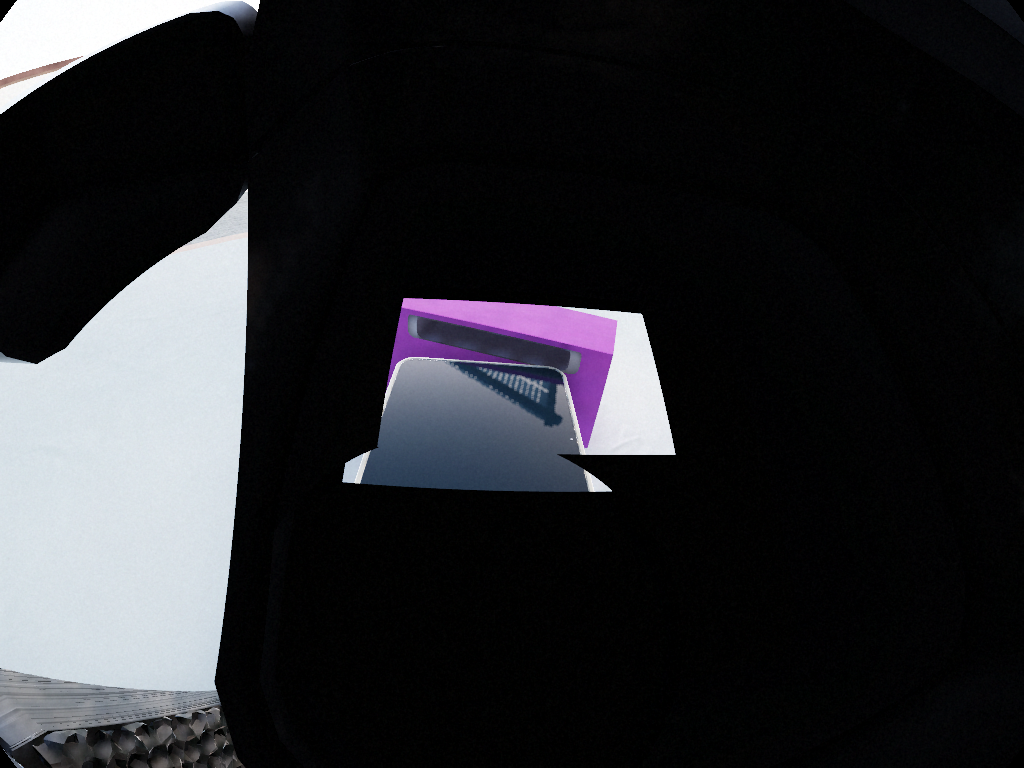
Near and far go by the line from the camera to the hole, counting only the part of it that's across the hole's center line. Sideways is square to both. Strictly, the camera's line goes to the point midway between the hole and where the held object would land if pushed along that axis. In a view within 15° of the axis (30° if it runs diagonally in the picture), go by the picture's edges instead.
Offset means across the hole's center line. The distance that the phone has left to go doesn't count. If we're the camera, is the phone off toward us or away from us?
away from us
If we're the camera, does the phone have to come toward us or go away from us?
toward us
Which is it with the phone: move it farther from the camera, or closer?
Move it closer to the camera, 6.7 mm.
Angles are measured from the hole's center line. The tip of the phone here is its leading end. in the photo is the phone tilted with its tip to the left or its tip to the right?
left
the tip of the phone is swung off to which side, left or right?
left
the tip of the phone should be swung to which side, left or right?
right
